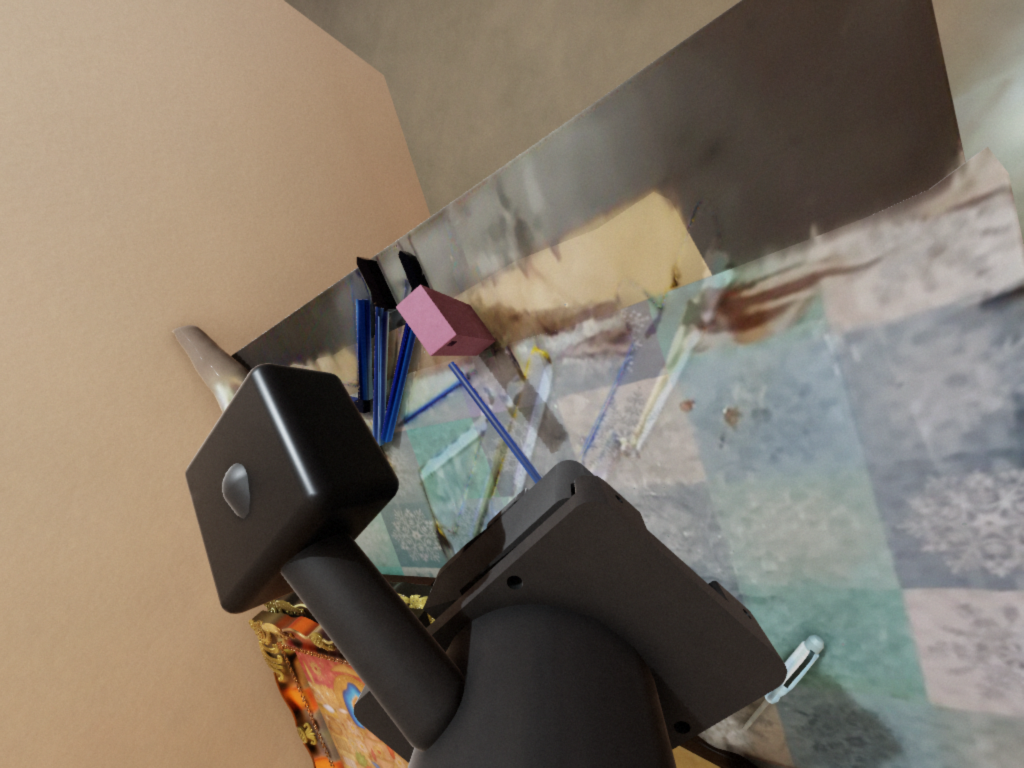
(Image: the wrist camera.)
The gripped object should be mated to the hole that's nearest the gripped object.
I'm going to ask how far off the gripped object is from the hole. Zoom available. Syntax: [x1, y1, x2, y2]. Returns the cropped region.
[410, 310, 510, 410]
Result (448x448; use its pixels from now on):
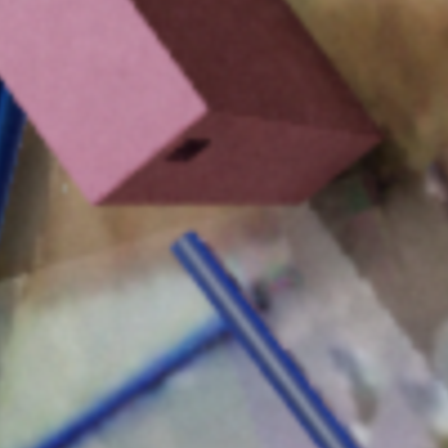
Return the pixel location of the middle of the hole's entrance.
[187, 150]
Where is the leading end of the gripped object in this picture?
[191, 249]
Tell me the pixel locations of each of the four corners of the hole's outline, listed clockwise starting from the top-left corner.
[160, 161], [188, 138], [213, 140], [186, 163]
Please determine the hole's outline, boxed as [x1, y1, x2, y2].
[160, 138, 213, 163]
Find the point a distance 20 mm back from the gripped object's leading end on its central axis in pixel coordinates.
[259, 338]
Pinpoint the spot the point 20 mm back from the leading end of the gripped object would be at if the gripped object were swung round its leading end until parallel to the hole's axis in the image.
[267, 354]
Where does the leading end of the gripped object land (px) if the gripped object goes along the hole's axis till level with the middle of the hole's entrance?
[137, 172]
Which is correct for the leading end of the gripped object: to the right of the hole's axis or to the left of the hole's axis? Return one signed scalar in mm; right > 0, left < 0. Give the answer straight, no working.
-8.3
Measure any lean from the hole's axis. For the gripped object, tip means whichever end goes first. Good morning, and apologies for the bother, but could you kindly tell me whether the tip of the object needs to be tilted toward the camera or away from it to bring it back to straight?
Toward
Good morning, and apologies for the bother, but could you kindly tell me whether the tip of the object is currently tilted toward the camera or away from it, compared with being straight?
Away
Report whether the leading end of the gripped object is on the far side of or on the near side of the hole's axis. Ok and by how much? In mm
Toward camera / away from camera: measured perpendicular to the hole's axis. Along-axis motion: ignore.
Hard to tell from this view: probably between 9.0 mm to the near side and 3.0 mm to the far side. I'd look again from closer, or from another side.
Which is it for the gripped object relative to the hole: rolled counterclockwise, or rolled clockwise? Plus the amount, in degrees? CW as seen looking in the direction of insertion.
Hard to tell from this view: probably between 30° clockwise and 6° counterclockwise. I'd look again from closer, or from another side.
